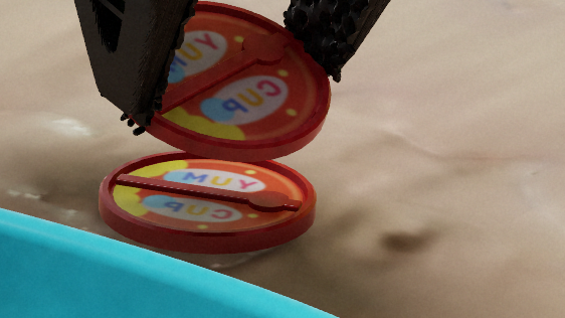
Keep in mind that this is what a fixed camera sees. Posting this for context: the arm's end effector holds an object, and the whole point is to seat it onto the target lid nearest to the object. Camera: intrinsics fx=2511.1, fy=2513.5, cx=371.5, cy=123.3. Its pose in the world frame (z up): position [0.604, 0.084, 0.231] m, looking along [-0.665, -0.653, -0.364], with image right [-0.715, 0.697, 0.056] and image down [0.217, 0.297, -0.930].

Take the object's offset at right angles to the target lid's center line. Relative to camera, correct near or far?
Far
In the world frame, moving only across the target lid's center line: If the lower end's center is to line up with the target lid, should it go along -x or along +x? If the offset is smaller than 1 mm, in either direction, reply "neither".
-x
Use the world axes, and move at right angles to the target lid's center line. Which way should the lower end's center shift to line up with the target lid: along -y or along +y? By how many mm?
12.5 mm -y
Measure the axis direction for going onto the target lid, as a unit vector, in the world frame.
[0.00, 0.00, -1.00]
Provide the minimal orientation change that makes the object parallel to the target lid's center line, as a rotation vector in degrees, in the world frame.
[21, -4, 0]
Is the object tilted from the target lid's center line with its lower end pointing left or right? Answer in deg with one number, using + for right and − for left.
-11
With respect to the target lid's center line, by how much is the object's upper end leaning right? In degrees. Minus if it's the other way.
11
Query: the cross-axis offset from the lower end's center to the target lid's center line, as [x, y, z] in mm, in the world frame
[-9.7, -12.5, 0.0]
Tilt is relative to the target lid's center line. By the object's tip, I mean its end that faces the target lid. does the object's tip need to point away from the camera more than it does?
no
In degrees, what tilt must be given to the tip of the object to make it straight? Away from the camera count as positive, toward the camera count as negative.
-18°
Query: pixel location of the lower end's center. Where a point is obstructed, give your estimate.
(216, 85)
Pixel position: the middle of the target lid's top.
(208, 189)
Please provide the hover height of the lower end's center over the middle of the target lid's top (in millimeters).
31.6
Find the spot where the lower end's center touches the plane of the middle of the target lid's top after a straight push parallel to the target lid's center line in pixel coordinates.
(212, 217)
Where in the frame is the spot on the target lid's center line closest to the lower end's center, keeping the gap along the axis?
(212, 60)
